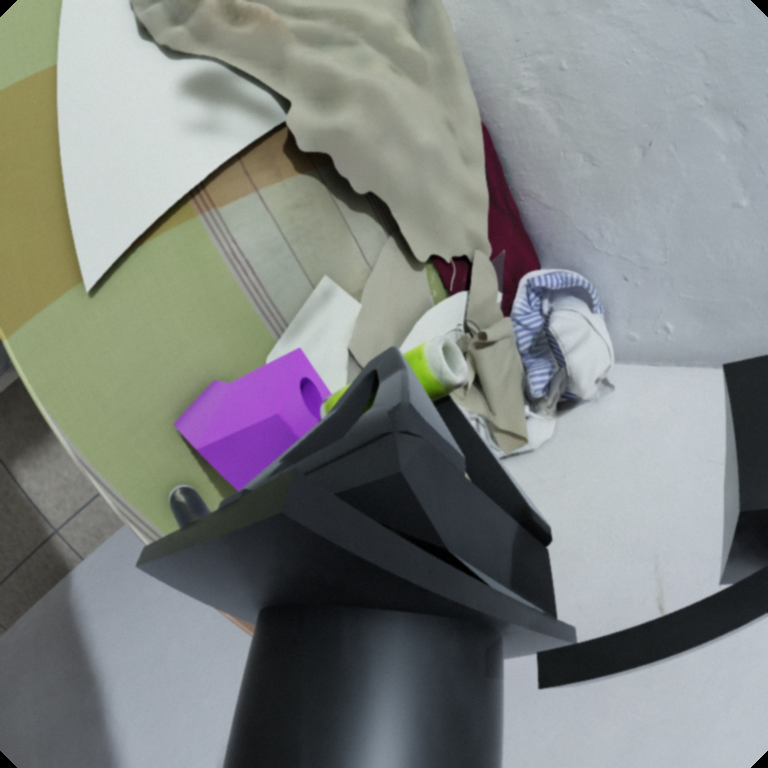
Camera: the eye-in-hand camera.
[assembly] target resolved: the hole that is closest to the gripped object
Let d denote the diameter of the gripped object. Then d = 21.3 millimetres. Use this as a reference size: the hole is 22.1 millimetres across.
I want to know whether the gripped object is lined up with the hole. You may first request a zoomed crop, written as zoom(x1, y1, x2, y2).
zoom(250, 290, 510, 550)
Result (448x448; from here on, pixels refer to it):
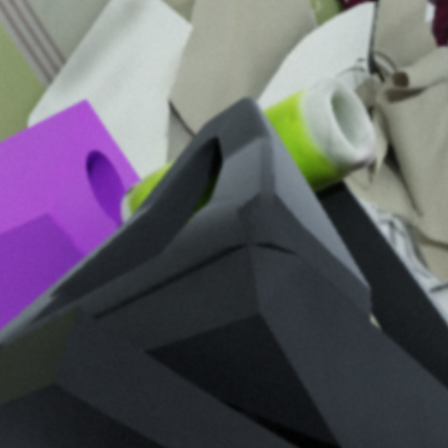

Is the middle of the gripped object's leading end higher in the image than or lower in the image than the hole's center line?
lower

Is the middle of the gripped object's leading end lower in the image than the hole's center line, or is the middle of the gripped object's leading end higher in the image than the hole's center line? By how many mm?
lower, 13 mm

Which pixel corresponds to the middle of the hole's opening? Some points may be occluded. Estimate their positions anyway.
[107, 186]

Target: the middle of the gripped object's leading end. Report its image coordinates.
[148, 220]

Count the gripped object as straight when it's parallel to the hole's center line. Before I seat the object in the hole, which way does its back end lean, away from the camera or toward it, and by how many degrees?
Toward the camera, by 23 degrees.

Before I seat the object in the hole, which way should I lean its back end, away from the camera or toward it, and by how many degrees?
Away from the camera, by 23 degrees.

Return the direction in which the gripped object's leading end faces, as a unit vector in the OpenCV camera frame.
[-0.73, 0.37, 0.58]

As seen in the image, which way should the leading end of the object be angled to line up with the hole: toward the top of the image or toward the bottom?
top

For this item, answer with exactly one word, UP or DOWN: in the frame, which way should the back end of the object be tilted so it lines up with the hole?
DOWN

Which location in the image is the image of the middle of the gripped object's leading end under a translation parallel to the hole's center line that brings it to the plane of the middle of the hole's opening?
[115, 233]

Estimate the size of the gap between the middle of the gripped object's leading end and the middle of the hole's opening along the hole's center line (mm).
11 mm

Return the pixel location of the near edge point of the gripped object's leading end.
[124, 232]

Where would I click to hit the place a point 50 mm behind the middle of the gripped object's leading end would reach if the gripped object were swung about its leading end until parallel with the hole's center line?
[323, 148]

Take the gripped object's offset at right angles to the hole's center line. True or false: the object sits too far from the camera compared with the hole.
False

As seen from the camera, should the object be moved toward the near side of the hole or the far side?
far
